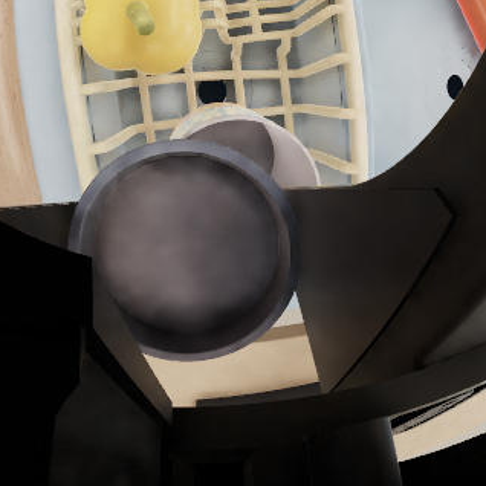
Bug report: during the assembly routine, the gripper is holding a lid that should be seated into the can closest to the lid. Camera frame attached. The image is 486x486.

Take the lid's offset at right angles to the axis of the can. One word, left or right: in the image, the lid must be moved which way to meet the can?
right
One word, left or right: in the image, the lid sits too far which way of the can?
left
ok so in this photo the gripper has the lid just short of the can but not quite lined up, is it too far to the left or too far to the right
too far to the left
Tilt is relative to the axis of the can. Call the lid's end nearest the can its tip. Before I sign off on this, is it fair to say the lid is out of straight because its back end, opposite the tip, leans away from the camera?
No
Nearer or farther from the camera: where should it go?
nearer
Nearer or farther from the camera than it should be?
farther
